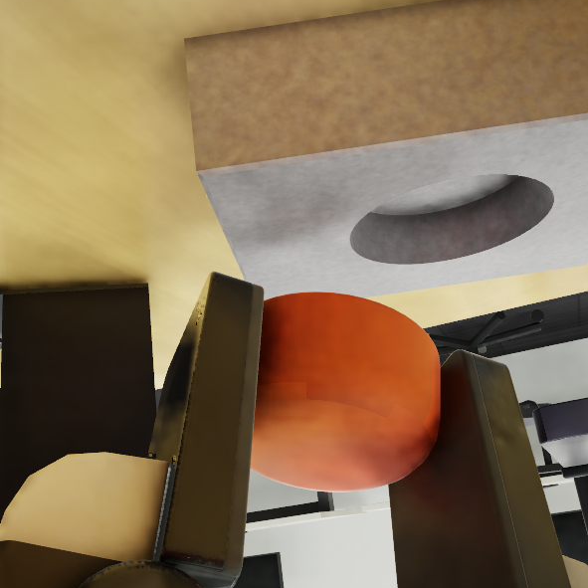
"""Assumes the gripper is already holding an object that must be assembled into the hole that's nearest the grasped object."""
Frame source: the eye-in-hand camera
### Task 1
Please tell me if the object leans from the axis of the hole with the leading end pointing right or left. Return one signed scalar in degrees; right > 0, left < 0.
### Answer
+10
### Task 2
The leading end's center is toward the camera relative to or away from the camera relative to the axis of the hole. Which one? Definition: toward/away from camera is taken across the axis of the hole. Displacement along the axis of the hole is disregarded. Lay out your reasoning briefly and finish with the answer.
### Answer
Leading end at (330, 356), hole at (450, 225)
Gap along the axis ≈ 18.9 mm
Pushed straight in, it lands at (312, 231)
Its miss has a component of 20.2 px toward the camera
Scale that way ≈ 2.63 px/mm
Offset = 20.2 / 2.63 = 7.7 mm
Final answer: Toward
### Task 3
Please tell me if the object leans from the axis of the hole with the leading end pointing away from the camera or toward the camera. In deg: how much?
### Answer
Away, 22°
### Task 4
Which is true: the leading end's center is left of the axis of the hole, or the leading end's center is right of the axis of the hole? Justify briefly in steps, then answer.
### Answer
Leading end at (330, 356), hole at (450, 225)
Gap along the axis ≈ 18.9 mm
Pushed straight in, it lands at (312, 231)
Its miss has a component of 136.7 px left
Scale that way ≈ 6.71 px/mm
Offset = 136.7 / 6.71 = 20.4 mm
Final answer: Left
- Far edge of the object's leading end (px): (341, 410)
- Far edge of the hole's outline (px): (448, 260)
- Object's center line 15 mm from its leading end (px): (318, 458)
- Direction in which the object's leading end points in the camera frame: [0.11, -0.77, 0.62]
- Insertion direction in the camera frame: [-0.14, -0.93, 0.33]
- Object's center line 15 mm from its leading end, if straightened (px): (347, 468)
